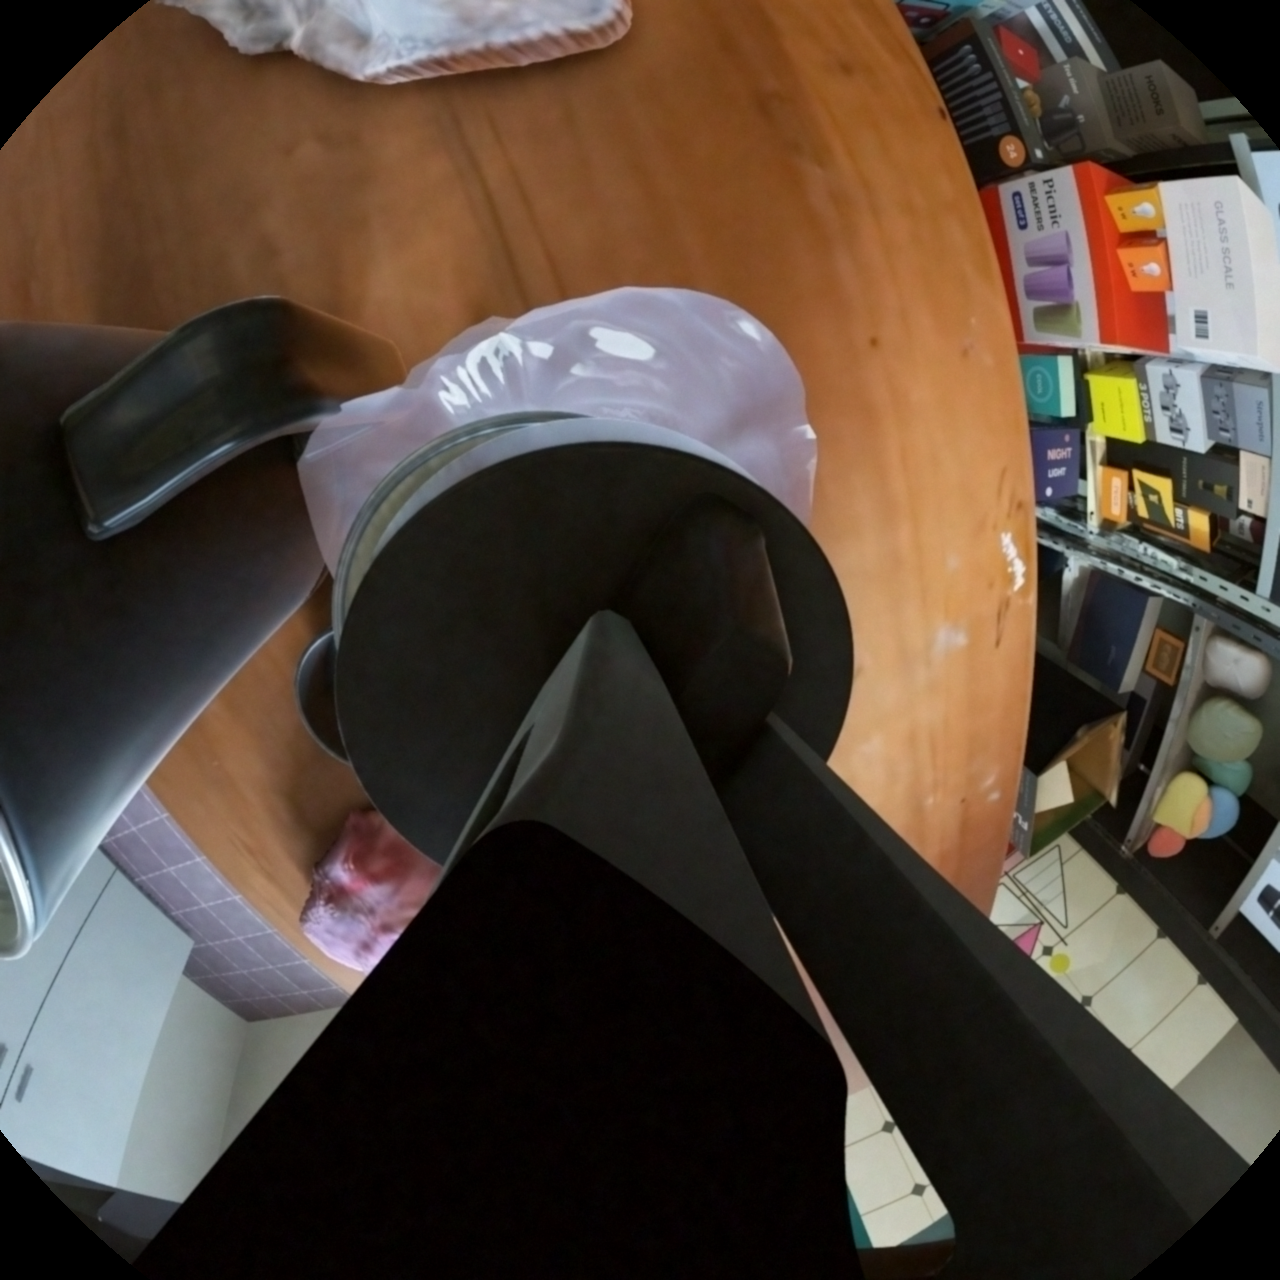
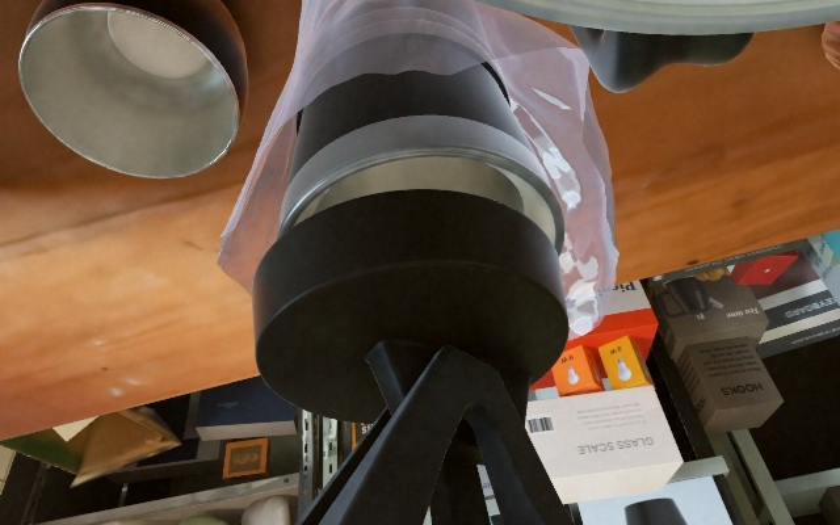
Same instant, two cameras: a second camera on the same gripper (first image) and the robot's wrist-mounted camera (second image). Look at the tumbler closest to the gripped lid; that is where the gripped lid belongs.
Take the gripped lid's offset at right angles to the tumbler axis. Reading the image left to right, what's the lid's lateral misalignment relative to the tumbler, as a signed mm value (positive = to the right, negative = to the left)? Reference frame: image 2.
-4.5 mm
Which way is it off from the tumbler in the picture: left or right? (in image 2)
Left
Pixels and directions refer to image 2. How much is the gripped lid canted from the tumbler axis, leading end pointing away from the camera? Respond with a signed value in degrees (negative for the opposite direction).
0
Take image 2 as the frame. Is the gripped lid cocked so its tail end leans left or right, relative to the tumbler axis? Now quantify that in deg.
0 degrees
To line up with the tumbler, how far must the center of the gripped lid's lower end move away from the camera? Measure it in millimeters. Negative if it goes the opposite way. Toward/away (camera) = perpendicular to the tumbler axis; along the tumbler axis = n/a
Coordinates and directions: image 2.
-7.2
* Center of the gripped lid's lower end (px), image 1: [593, 668]
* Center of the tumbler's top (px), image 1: [542, 635]
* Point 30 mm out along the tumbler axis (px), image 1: [548, 743]
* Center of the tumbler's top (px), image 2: [423, 263]
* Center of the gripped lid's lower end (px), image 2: [408, 299]
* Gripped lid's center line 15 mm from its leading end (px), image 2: [414, 352]
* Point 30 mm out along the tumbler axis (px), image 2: [438, 374]
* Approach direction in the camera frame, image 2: [-0.10, -0.77, 0.63]
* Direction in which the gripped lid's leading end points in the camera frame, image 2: [-0.10, -0.77, 0.63]
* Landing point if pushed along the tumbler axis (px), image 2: [407, 283]
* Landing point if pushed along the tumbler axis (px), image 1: [590, 654]
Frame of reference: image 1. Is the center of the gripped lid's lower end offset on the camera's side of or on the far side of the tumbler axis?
Far side
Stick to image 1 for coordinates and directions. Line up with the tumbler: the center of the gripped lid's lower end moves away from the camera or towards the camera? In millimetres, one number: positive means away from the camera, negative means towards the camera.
-4.4
